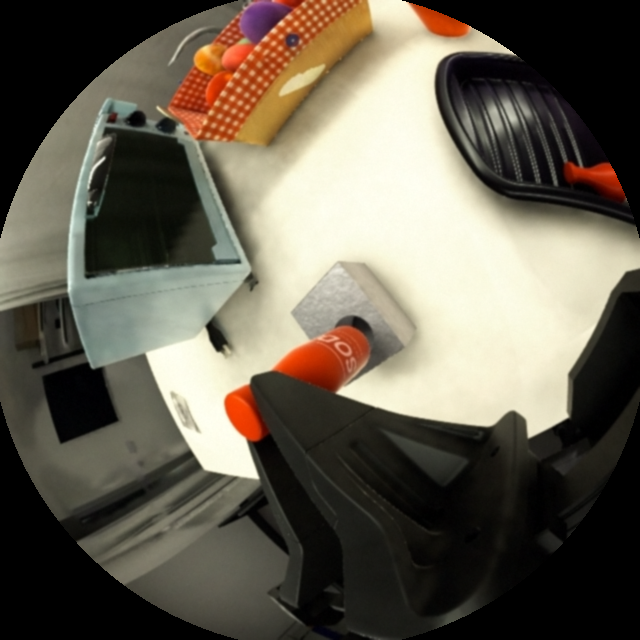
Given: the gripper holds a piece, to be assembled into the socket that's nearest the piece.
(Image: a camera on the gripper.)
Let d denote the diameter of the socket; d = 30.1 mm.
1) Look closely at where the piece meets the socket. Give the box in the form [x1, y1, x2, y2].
[230, 290, 460, 520]
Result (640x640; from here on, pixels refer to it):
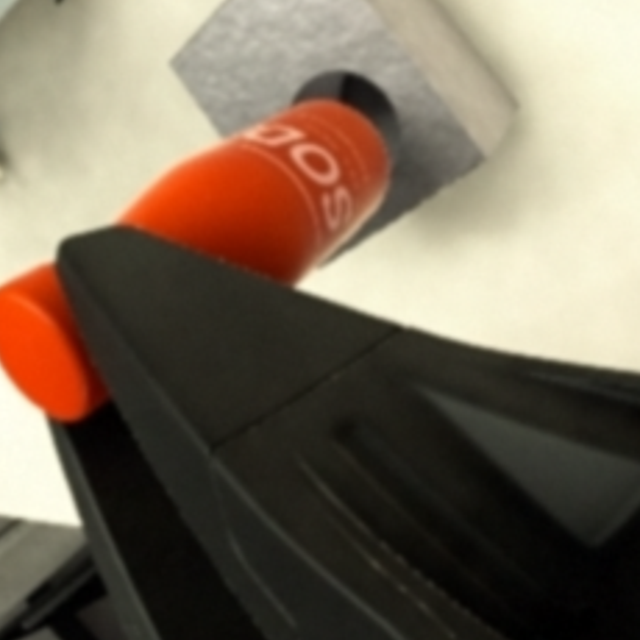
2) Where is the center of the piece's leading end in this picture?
(331, 162)
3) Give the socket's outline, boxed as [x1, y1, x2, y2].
[288, 70, 400, 189]
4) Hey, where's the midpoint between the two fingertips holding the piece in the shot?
(78, 301)
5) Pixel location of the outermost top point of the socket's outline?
(344, 70)
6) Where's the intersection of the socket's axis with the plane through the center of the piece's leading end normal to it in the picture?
(304, 155)
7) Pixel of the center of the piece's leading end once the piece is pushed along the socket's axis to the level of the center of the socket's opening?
(366, 136)
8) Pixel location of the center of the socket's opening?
(342, 131)
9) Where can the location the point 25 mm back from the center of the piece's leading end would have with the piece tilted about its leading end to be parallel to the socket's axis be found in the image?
(272, 204)
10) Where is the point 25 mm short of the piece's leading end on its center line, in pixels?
(272, 205)
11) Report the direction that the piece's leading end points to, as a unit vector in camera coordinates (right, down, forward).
[0.53, -0.20, 0.82]
